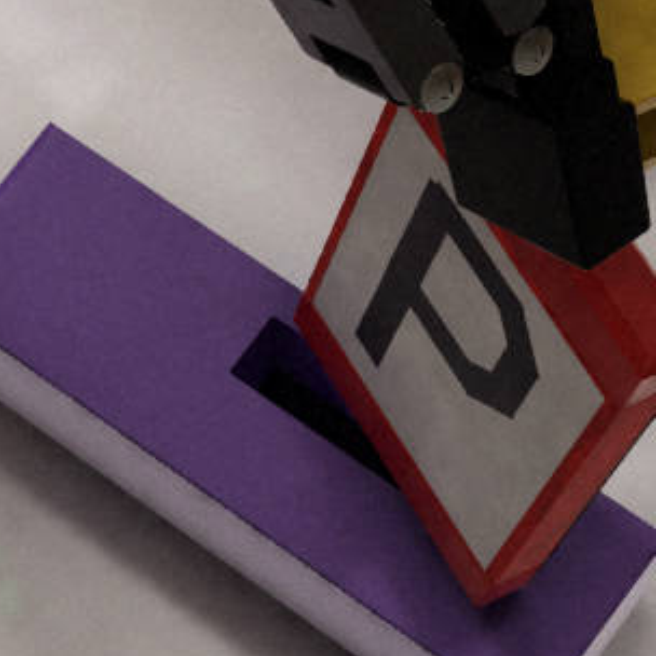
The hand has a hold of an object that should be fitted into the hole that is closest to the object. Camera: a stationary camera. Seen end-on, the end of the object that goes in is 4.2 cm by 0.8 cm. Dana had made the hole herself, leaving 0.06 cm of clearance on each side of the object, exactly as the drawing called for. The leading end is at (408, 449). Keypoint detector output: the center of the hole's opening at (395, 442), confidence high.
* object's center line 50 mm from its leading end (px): (514, 265)
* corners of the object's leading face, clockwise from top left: (290, 320), (345, 294), (531, 583), (474, 612)
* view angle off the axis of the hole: 15.8 degrees
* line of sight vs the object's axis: 26.4 degrees
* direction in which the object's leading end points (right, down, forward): [-0.04, 0.44, 0.90]
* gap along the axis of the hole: 3.4 mm
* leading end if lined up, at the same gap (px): (396, 435)
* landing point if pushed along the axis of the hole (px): (407, 456)
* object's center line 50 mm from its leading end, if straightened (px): (420, 319)
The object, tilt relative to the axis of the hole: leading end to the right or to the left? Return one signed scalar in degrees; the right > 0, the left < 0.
-10.5
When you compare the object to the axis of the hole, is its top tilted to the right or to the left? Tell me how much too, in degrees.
right, 10.5 degrees
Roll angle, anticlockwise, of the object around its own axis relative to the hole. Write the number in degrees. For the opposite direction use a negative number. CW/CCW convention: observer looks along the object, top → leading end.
-23.6
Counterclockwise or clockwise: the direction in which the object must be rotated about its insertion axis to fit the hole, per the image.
counterclockwise
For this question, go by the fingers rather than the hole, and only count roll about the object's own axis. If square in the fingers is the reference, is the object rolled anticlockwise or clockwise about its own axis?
clockwise
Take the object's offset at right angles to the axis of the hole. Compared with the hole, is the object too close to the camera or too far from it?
Too close
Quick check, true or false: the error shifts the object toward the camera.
True
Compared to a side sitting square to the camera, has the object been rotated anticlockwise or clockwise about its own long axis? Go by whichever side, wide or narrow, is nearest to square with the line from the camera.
clockwise
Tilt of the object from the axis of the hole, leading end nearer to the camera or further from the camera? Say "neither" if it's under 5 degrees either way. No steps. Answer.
nearer
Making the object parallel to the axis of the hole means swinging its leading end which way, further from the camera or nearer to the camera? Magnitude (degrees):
further, 8.5 degrees
